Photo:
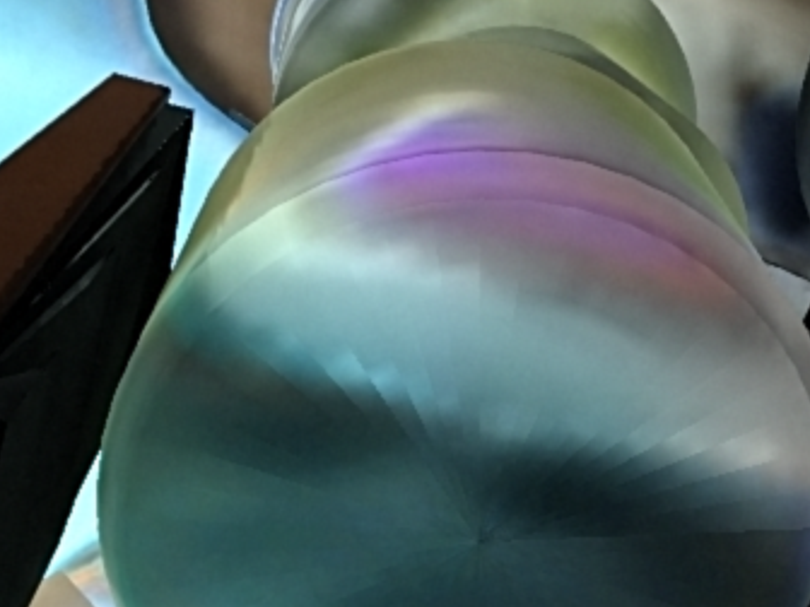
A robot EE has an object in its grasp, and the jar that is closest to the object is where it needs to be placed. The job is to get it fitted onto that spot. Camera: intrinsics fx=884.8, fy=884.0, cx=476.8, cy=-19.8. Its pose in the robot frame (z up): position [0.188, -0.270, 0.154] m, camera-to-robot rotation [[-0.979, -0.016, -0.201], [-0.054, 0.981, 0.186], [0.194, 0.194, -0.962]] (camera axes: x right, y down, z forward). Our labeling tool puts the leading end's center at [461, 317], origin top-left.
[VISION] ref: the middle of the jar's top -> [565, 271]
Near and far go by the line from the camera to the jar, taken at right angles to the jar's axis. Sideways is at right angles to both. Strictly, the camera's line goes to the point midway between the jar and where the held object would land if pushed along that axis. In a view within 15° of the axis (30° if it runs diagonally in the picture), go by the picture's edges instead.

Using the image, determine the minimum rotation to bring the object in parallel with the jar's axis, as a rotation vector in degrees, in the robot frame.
[1, -8, 0]

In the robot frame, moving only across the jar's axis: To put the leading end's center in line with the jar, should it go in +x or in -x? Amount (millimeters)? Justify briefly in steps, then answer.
Move right ≈ 10.1 mm, along [-0.90, -0.43, 0.00]
Move away from the camera ≈ 5.2 mm, along [-0.43, 0.90, 0.00]
x: 10.1 × -0.9 + 5.2 × -0.43 = -11.3 mm
Answer: -x, 11.3 mm

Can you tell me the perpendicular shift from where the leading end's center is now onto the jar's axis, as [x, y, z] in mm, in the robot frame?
[-11.4, 0.4, 0.0]

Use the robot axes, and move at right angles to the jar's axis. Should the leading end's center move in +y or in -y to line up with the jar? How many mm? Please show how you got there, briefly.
Move right ≈ 10.1 mm, along [-0.90, -0.43, 0.00]
Move away from the camera ≈ 5.2 mm, along [-0.43, 0.90, 0.00]
y: 10.1 × -0.43 + 5.2 × 0.9 = 0.3 mm
Answer: +y, 0.3 mm

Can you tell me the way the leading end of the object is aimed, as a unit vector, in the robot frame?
[-0.14, -0.02, -0.99]

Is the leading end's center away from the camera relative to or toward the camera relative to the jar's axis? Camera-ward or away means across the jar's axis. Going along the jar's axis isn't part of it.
toward

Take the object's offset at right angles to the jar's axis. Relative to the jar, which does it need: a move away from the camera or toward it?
away

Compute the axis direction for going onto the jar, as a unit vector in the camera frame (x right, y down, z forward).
[-0.19, -0.19, 0.96]

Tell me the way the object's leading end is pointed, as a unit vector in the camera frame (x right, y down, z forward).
[-0.05, -0.21, 0.98]

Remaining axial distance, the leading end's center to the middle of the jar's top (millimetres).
7.3 mm
